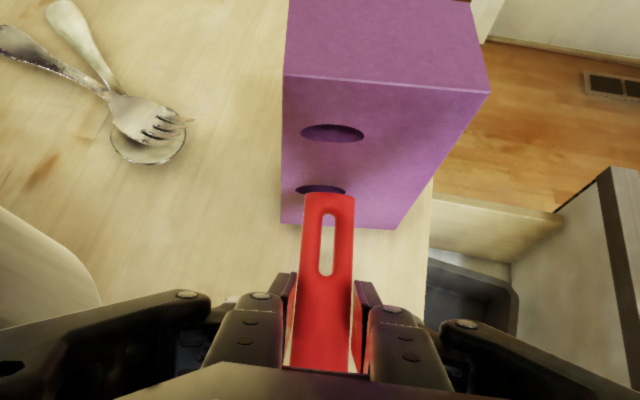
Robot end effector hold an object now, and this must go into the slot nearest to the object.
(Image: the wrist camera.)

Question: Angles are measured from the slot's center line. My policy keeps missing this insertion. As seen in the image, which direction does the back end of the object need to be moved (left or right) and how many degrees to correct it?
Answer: Right, 4 degrees
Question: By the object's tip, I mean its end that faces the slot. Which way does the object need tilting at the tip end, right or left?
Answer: Left
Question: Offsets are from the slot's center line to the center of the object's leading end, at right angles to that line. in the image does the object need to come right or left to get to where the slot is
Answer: left
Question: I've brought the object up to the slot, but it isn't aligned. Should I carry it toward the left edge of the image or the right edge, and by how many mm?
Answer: The left edge, 4.5 mm
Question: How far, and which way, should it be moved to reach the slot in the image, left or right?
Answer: 4.5 mm left
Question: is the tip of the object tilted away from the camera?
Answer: no
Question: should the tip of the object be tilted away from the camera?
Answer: yes
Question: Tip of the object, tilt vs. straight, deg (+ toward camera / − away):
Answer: 2°
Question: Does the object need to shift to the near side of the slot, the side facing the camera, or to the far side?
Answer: far
